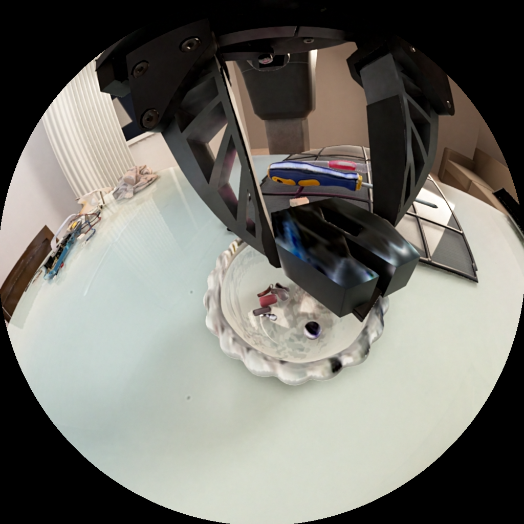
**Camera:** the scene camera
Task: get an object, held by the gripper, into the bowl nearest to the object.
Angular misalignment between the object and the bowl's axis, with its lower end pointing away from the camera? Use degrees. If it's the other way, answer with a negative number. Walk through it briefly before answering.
Lower end at (337, 262)
10 mm back along its center line: (340, 244)
If it were straight, that would be at (341, 245)
The difference has a component of 0.7 px away from the camera
At about 1.79 px/mm, that's 0.7 / 1.79 = 0.4 mm
Its upper end leans asin(0.4 / 10) = 2° that way, so its lower end points toward the camera
Answer: -2
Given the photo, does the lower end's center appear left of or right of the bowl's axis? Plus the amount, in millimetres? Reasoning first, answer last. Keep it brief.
Lower end at (337, 262), bowl at (297, 276)
Gap along the axis ≈ 8.5 mm
Pushed straight in, it lands at (334, 274)
Its miss has a component of 36.8 px right
Scale that way ≈ 2.18 px/mm
Offset = 36.8 / 2.18 = 16.9 mm
Answer: 16.9 mm right
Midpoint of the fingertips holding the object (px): (337, 249)
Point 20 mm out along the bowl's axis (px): (296, 244)
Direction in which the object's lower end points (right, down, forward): [0.18, 0.69, 0.70]
